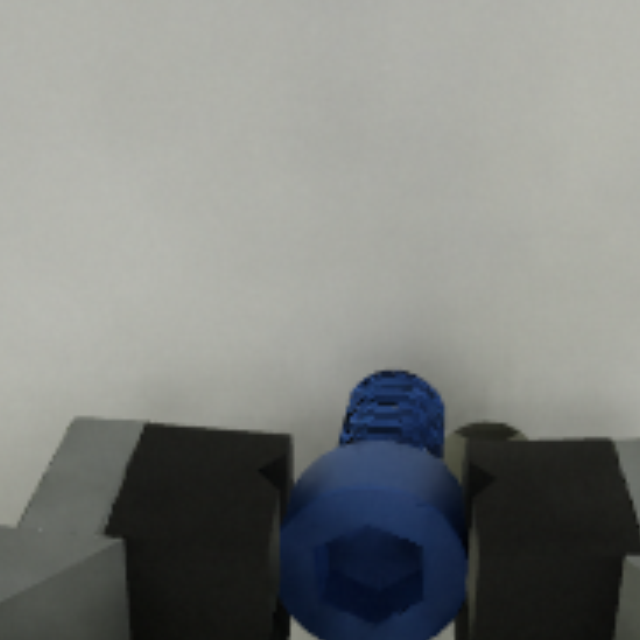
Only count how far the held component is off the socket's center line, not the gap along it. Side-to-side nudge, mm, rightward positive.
7.9 mm
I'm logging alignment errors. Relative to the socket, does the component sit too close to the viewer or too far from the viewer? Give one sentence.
It sits too close to the viewer.
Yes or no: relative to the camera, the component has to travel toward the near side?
No
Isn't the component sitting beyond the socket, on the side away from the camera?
No
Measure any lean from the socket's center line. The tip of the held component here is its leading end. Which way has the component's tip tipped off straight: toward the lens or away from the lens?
Away from the lens, by 4°.
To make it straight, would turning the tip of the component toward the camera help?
Yes
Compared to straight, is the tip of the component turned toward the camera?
No
